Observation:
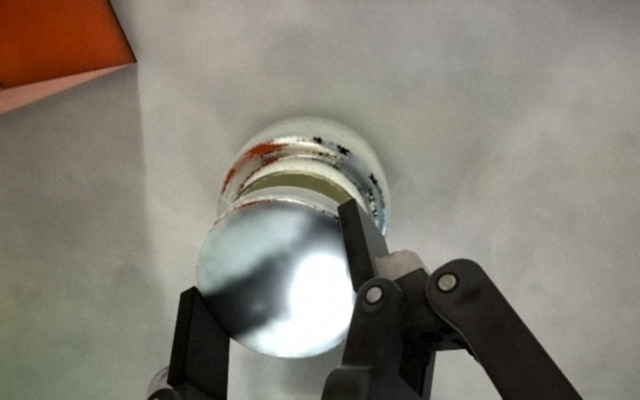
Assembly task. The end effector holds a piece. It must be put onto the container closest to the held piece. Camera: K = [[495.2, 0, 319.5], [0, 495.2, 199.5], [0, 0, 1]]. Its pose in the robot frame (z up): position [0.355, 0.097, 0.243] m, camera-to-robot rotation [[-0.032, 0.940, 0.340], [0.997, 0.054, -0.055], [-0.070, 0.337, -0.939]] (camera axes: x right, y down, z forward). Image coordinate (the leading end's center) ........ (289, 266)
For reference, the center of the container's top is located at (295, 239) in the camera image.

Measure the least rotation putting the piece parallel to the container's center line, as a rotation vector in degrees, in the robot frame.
[-2, 0, 0]

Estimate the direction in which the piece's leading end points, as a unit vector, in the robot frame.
[0.01, 0.03, -1.00]

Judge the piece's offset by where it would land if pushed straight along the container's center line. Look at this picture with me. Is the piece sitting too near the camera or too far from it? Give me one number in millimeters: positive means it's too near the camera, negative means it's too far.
-2 mm

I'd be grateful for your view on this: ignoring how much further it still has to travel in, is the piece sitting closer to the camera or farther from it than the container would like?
farther

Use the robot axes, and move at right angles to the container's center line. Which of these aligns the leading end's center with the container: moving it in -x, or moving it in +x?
-x

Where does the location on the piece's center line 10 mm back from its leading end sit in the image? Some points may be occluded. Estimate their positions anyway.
(284, 279)

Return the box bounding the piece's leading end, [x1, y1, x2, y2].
[205, 185, 374, 339]

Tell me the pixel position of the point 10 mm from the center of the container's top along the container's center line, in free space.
(292, 250)

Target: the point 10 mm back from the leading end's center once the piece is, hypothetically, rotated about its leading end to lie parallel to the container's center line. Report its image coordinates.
(285, 280)

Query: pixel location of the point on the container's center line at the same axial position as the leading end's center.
(289, 261)

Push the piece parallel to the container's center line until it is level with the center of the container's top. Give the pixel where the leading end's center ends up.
(295, 245)
